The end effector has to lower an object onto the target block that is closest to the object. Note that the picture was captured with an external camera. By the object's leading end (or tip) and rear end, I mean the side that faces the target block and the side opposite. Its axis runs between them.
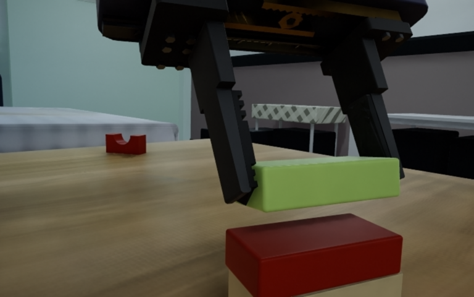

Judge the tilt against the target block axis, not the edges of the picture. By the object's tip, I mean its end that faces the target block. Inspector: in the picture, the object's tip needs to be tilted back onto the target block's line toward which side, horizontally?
Left
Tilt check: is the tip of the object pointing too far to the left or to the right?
right
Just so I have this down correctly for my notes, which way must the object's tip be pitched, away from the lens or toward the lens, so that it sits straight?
Away
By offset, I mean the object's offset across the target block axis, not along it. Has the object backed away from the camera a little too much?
Yes
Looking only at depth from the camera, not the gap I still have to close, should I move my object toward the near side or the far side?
Toward the near side.
